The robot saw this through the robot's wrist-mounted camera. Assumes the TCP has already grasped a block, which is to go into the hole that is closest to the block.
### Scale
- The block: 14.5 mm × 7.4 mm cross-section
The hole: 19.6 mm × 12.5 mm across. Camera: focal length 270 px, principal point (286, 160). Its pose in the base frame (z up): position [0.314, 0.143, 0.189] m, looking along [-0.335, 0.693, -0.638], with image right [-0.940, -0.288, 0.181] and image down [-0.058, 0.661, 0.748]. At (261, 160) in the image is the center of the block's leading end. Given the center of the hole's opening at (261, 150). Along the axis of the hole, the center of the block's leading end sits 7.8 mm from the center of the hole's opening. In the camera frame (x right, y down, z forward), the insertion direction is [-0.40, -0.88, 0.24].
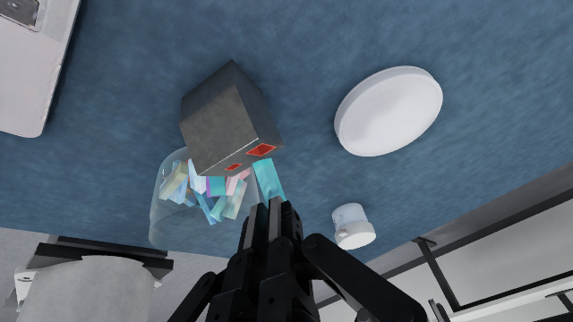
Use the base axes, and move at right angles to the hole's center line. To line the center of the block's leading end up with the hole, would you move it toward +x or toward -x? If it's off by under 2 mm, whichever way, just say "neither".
-x
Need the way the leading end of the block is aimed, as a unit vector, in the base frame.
[0.36, -0.49, -0.80]
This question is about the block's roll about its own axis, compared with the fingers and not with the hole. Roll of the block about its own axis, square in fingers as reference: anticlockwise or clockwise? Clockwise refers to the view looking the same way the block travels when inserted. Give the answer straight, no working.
anticlockwise
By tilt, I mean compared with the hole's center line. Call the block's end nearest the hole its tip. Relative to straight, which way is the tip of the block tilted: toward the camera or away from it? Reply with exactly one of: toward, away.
toward
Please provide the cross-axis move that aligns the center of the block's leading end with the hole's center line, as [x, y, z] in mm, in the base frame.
[-3.4, 1.0, -1.7]
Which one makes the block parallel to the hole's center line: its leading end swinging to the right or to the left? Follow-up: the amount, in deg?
left, 4°
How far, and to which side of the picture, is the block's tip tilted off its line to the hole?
4° to the right
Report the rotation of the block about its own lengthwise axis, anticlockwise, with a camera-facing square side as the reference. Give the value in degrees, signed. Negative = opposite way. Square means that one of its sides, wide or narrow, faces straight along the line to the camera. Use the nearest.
33
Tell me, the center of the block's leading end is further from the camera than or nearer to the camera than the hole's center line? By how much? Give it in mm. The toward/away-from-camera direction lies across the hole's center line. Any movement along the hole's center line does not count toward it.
Hard to tell from this view: somewhere between 10.0 mm nearer and 0.0 mm. I'd look again from closer, or from another side.
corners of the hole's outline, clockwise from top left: (247, 153), (262, 144), (274, 147), (261, 155)
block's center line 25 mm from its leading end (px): (274, 194)
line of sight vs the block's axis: 85°
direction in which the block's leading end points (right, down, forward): [-0.34, -0.94, 0.05]
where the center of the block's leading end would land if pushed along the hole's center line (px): (257, 150)
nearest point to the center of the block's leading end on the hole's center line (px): (265, 159)
